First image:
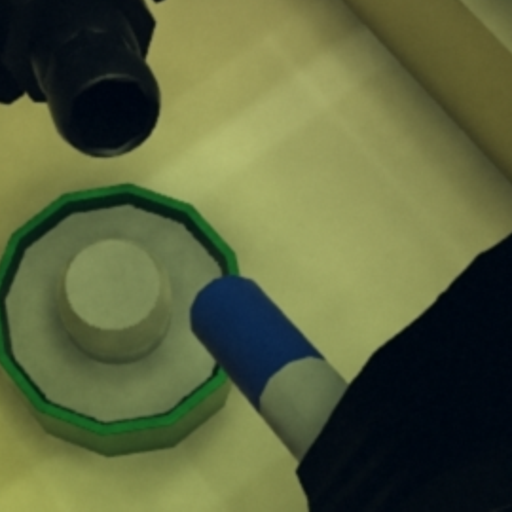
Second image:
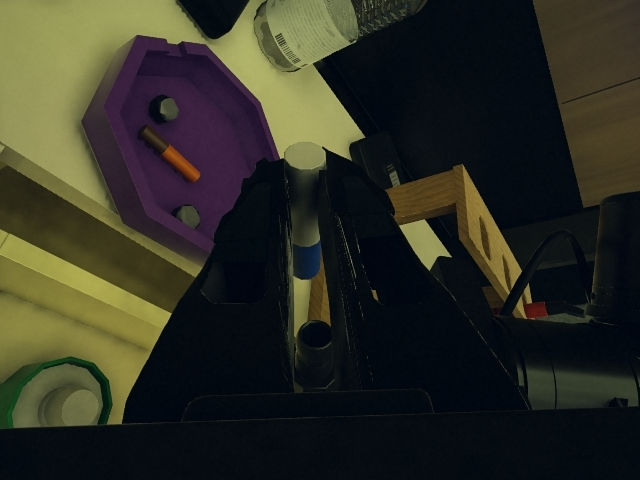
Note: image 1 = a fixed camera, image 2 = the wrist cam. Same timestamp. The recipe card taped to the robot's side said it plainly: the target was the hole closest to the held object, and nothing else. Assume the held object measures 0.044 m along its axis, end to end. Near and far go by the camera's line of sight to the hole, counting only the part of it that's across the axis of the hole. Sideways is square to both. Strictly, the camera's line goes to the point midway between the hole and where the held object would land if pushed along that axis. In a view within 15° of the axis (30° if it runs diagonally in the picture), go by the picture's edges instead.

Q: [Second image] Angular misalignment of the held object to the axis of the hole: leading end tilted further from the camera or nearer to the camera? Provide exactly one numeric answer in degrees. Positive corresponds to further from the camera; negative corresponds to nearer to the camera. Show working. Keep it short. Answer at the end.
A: Leading end at (304, 268)
30 mm back along its center line: (304, 199)
If it were straight, that would be at (307, 183)
The difference has a component of 14.3 px nearer to the camera
At about 2.47 px/mm, that's 14.3 / 2.47 = 5.8 mm
Its back end leans asin(5.8 / 30) = 11° that way, so its leading end points further from the camera
Answer: 11
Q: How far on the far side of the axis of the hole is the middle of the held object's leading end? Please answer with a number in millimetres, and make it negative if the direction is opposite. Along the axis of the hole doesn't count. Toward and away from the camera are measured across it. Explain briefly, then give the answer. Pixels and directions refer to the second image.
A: The second image: leading end at (304, 268), hole at (316, 334)
The first image: leading end at (221, 305), hole at (111, 117)
Let g be the gap along the axis, d the offset away from the second image's camera, and s the offset to the right in the second image
s ≈ -4.5 mm
In the second image it looks 18.3 mm out along the axis: 0.58 g + 0.81 d + 0.02 s = 18.3
In the first image it looks 2.8 mm across the axis (right is positive): -0.99 d - 0.14 s = 2.8
Solving: g = 34.8 mm, d = -2.2 mm
Answer: -2.2
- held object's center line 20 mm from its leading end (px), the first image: (313, 411)
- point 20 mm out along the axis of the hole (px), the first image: (151, 209)
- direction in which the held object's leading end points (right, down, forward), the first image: [-0.32, -0.43, 0.85]
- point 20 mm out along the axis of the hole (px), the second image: (318, 296)
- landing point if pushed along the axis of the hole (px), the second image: (302, 338)
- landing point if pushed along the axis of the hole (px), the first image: (142, 132)
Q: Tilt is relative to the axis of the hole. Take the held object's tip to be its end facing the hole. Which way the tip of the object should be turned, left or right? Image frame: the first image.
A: It should be turned to the right.
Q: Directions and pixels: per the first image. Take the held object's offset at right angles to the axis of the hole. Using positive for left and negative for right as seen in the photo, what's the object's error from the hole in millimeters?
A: -2.8 mm
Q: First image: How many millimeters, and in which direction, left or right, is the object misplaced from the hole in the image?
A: 2.8 mm, right
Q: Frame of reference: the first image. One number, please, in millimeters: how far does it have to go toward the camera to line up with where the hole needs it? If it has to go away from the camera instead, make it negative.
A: +4.2 mm
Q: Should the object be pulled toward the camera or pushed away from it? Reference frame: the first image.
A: pulled
